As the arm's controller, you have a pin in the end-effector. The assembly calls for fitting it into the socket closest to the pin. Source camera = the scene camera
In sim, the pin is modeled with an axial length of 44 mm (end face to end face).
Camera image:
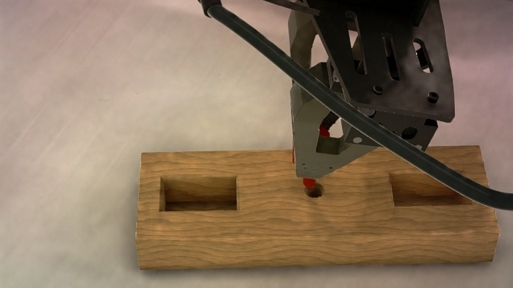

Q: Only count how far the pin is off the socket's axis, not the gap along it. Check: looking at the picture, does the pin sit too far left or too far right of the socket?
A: Too far left
